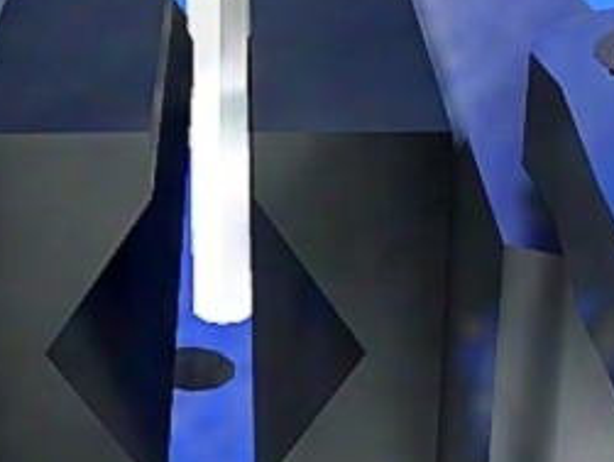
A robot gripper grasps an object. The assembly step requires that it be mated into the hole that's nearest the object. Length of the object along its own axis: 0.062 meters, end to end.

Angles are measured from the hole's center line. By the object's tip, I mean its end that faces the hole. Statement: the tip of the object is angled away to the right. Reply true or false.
true
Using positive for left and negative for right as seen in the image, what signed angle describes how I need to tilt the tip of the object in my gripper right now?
3.5°
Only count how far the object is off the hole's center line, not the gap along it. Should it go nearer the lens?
No
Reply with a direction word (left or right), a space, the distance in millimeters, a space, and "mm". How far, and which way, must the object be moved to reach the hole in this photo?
left 2.4 mm
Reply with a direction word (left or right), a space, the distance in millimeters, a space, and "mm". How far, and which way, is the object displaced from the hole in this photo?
right 2.4 mm
